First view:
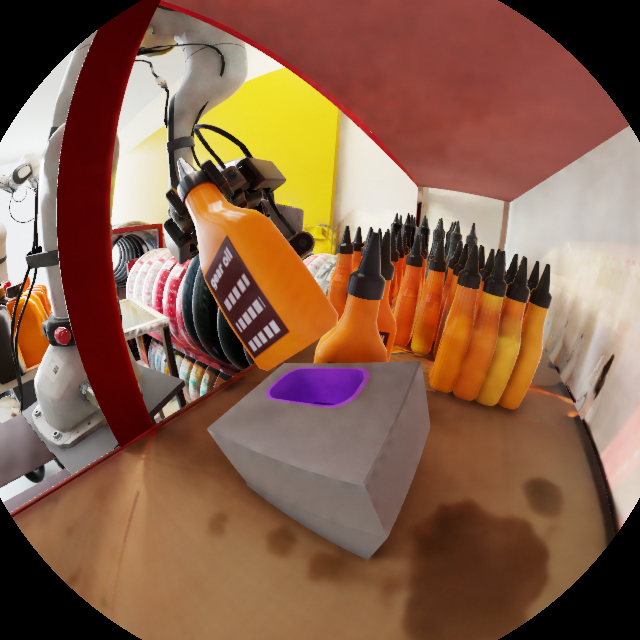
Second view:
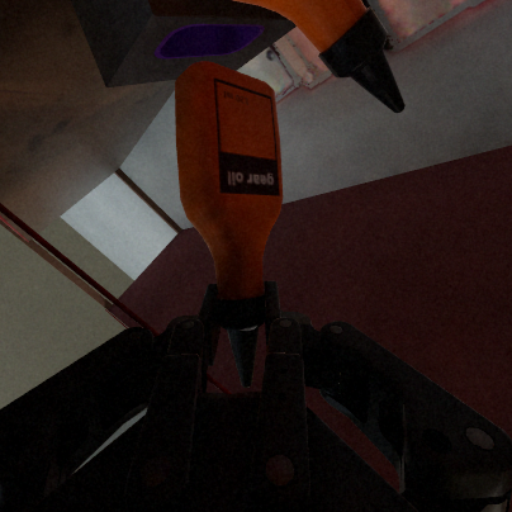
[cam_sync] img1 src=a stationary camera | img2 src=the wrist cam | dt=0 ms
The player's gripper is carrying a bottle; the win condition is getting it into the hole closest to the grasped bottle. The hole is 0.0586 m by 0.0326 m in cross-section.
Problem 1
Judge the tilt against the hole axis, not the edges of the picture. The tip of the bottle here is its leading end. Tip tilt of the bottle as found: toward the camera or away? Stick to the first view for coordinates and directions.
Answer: As found, the tip is tilted 18° toward the camera.

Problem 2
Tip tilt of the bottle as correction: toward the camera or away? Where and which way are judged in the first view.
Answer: As correction, the tip should be tilted 18° away from the camera.

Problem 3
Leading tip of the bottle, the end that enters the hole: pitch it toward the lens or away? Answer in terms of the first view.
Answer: Away

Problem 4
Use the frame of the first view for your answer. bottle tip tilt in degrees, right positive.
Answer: 13
